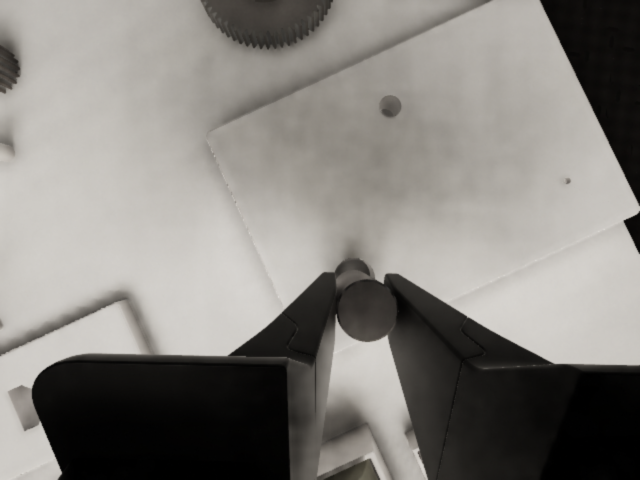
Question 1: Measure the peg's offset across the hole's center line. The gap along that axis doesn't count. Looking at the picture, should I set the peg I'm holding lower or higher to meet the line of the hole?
higher
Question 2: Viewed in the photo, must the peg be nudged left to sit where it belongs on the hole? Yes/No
No
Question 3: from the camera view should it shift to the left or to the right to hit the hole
to the right
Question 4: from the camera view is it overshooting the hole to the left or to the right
to the left
